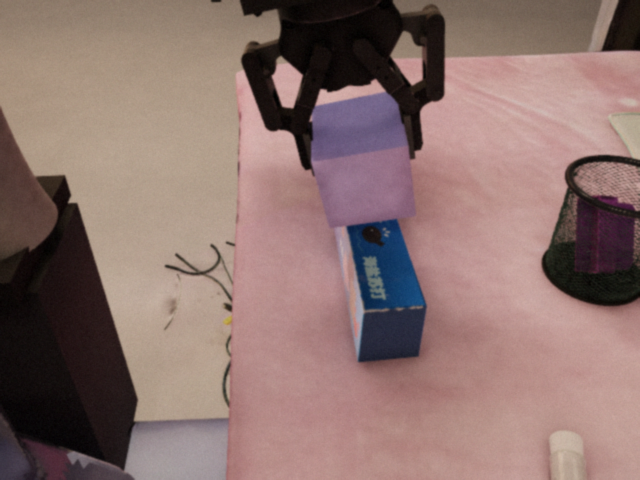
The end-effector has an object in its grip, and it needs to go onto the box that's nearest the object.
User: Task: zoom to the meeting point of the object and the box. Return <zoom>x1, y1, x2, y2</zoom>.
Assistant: <zoom>200, 60, 540, 400</zoom>
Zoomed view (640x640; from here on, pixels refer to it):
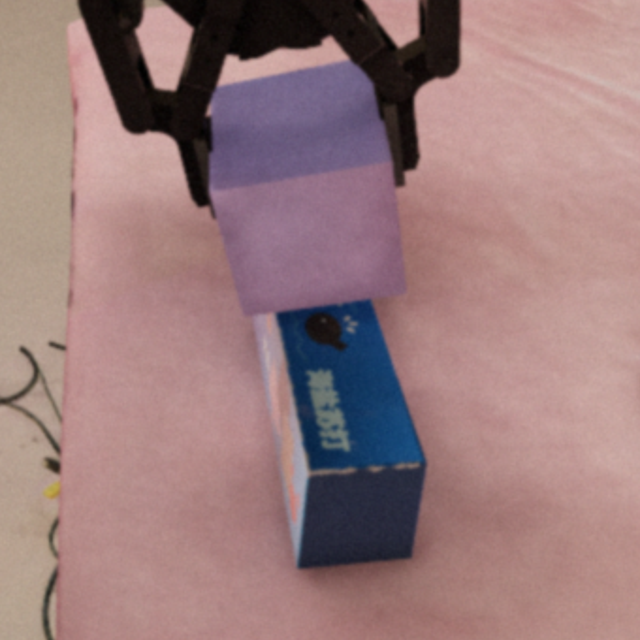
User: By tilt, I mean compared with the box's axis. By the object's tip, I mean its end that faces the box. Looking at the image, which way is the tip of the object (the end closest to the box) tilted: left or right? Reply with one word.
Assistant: right
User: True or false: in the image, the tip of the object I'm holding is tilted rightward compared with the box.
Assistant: True
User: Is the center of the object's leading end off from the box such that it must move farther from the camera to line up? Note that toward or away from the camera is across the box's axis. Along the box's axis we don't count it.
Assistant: No
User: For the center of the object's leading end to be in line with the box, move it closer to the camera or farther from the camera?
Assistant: Closer
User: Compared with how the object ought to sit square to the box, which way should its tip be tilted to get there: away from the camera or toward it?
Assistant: Toward it
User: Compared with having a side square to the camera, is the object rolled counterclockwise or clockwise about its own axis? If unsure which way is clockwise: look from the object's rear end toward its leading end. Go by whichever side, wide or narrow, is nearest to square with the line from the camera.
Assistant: Clockwise
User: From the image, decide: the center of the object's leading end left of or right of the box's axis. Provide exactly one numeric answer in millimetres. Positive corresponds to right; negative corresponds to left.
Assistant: -2.9
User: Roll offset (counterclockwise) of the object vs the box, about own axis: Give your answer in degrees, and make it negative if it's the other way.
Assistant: -6.2
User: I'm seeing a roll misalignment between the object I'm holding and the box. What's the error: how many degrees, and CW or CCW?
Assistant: 6.2° CW
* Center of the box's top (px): (322,302)
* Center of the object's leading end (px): (319,249)
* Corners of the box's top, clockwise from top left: (247,189), (333,185), (429,463), (307,470)
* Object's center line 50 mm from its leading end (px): (302,161)
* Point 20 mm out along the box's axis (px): (325,265)
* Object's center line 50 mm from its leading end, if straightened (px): (326,147)
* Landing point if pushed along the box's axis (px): (317,286)
